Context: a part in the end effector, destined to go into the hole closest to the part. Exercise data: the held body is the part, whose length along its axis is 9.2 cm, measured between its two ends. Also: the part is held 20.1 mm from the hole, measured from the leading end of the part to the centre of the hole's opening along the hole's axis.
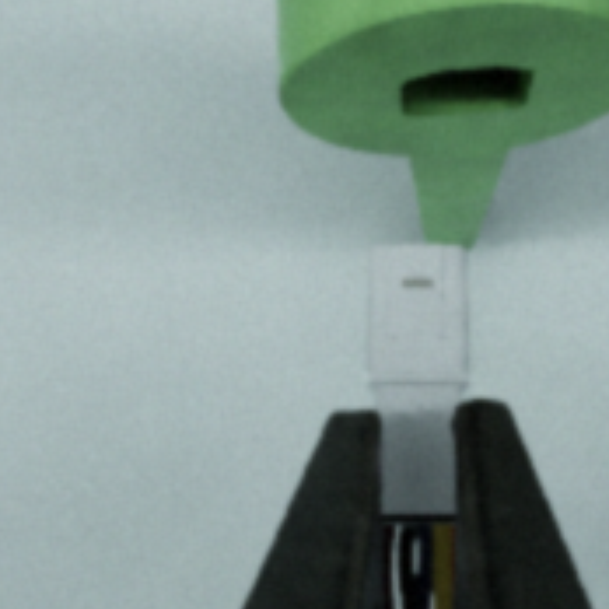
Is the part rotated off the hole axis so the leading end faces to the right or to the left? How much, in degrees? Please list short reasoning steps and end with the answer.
Leading end at [418, 252]
30 mm back along its center line: [406, 559]
If it were straight, that would be at [444, 557]
The difference has a component of 38.4 px to the left
At about 10.29 px/mm, that's 38.4 / 10.29 = 3.7 mm
Its tail end leans asin(3.7 / 30) = 7° that way, so its leading end points to the right
=> 7° right

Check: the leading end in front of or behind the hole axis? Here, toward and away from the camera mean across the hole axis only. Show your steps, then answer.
Leading end at [418, 252], hole at [466, 92]
Gap along the axis ≈ 20.1 mm
Pushed straight in, it lands at [404, 87]
Its miss has a component of 11.1 px toward the viewer
Scale that way ≈ 3.27 px/mm
Offset = 11.1 / 3.27 = 3.4 mm
=> in front

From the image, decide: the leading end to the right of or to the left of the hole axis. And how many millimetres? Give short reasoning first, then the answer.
Leading end at [418, 252], hole at [466, 92]
Gap along the axis ≈ 20.1 mm
Pushed straight in, it lands at [404, 87]
Its miss has a component of 60.9 px to the left
Scale that way ≈ 8.14 px/mm
Offset = 60.9 / 8.14 = 7.5 mm
=> 7.5 mm left

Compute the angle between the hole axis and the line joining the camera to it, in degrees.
67
